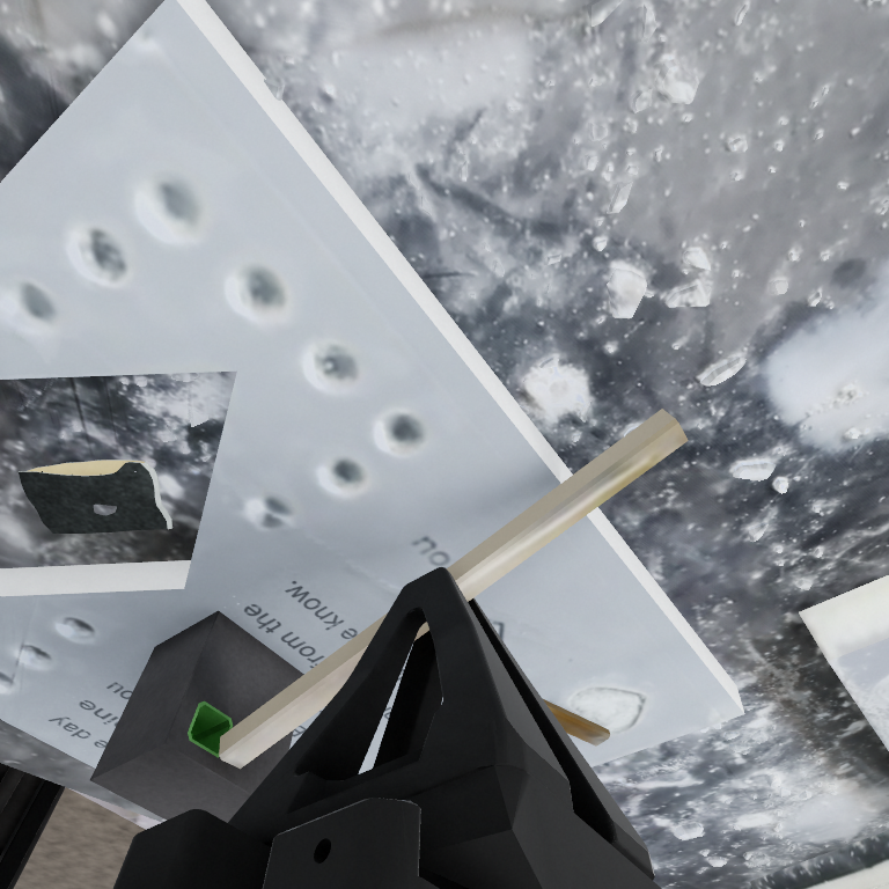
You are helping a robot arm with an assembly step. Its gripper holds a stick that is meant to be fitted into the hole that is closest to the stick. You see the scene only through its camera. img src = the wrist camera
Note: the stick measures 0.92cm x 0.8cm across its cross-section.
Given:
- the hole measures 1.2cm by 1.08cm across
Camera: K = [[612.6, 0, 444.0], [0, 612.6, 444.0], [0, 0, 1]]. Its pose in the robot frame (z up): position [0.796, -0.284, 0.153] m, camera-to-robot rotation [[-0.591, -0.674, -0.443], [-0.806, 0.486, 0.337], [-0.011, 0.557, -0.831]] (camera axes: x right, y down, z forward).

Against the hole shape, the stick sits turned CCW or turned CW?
CCW

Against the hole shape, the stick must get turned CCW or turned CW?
CW

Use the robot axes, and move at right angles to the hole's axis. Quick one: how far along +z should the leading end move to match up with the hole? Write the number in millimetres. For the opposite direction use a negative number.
-5.5
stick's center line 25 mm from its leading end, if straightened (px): (293, 723)
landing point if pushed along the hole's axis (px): (221, 756)
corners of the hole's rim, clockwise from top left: (201, 702), (231, 721), (220, 755), (189, 736)

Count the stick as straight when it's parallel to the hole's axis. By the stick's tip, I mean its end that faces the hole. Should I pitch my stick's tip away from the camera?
Yes.

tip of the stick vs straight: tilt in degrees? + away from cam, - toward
-11.0°

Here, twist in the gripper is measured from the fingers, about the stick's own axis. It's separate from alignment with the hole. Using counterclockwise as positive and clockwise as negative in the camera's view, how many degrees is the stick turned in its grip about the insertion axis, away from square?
+6.3°

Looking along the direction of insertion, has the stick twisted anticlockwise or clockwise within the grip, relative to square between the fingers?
anticlockwise

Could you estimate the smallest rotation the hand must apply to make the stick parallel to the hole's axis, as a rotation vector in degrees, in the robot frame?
[-15, 0, 0]
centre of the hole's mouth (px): (211, 728)

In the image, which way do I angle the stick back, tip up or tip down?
Tip up
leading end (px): (231, 752)

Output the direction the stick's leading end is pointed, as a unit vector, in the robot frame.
[0.01, 0.97, 0.26]

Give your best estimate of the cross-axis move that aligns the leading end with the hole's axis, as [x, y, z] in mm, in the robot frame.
[6.4, 0.0, -5.5]
